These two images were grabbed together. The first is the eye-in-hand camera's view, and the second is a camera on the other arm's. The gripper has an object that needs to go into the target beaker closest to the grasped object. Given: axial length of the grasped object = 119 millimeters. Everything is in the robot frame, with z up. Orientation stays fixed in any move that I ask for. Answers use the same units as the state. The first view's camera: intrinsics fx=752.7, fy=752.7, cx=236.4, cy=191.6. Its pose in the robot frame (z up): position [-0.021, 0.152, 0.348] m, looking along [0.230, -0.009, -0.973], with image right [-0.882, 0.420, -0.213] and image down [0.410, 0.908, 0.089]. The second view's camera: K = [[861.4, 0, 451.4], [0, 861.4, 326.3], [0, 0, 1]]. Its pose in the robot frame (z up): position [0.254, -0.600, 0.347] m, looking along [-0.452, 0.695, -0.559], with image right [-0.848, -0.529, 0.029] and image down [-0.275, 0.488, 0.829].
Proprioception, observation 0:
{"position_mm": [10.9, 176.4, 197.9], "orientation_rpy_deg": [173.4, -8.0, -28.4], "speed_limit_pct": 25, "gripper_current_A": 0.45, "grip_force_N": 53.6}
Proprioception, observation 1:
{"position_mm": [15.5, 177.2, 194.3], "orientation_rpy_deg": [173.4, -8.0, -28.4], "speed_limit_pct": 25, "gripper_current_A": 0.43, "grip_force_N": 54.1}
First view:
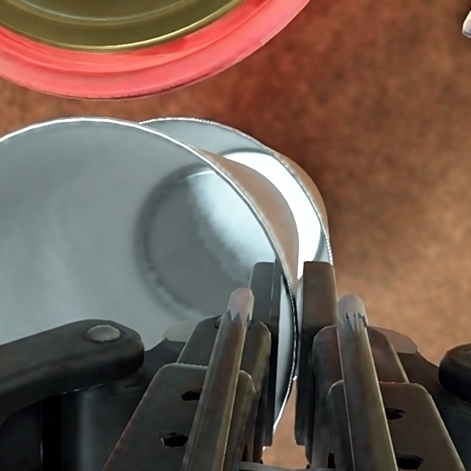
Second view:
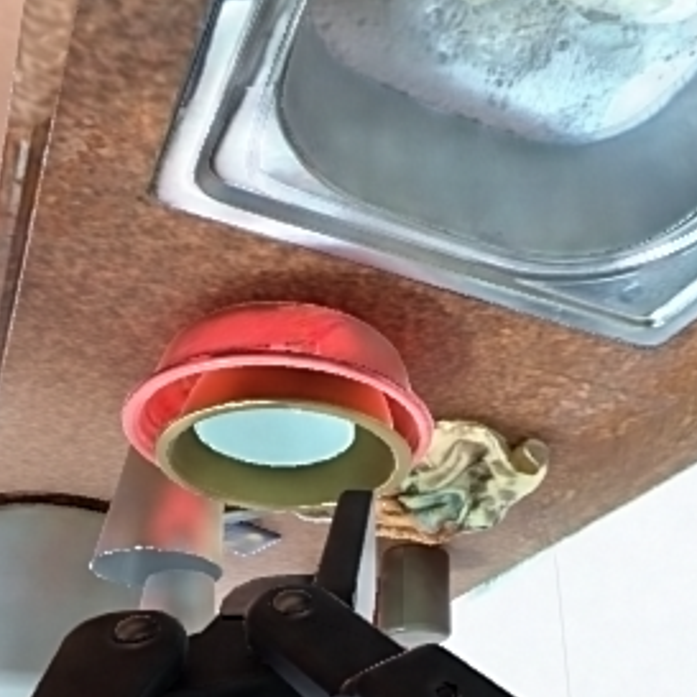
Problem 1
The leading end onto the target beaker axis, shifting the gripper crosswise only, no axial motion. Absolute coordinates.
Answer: [35.3, 181.9, 194.3]
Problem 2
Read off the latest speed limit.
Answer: 25%
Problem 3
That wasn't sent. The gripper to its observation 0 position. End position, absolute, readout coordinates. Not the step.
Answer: [10.9, 176.4, 197.9]
